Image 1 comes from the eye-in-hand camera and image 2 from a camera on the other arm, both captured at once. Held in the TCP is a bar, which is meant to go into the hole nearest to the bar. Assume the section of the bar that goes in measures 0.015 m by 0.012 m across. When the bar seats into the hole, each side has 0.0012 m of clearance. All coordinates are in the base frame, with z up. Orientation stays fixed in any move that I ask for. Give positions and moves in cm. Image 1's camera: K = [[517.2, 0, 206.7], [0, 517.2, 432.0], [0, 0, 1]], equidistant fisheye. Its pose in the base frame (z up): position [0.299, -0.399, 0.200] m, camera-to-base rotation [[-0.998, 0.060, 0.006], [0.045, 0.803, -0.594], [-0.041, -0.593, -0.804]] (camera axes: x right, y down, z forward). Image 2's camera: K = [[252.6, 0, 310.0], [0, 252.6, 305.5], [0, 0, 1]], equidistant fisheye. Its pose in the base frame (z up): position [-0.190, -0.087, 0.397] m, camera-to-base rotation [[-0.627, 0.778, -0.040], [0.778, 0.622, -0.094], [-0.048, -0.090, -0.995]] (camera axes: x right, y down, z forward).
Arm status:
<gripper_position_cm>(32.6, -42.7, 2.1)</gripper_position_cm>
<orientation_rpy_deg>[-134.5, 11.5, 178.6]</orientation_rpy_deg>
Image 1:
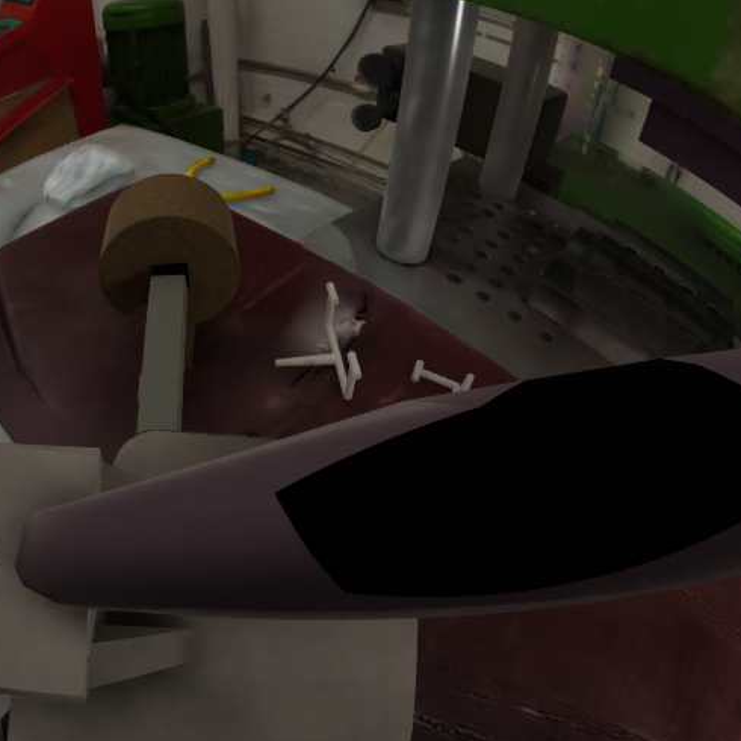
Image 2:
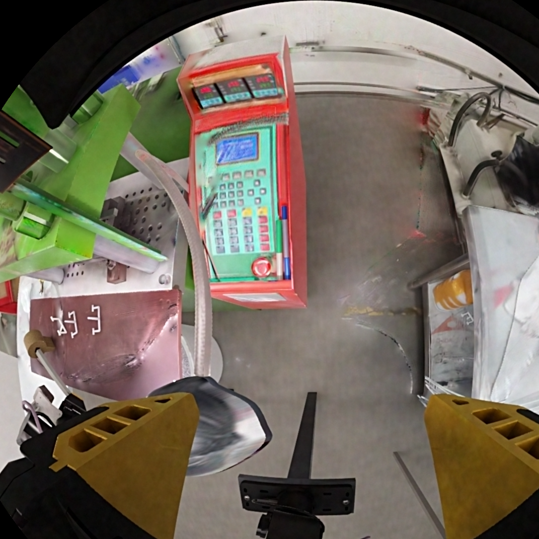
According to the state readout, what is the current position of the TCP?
(32.6, -42.7, 2.1)
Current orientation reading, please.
[-134.5, 11.5, 178.6]
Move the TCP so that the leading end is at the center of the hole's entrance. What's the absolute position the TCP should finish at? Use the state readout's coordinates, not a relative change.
(32.6, -43.2, 2.1)
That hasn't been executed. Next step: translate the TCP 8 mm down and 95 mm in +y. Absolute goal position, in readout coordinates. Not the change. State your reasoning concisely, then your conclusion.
Now at (32.6, -42.7, 2.1)
Move by (0.0, 9.5, -0.8)
x: 32.6 + 0.0 = 32.6
y: -42.7 + 9.5 = -33.2
z: 2.1 - 0.8 = 1.3
Final answer: (32.6, -33.2, 1.3)
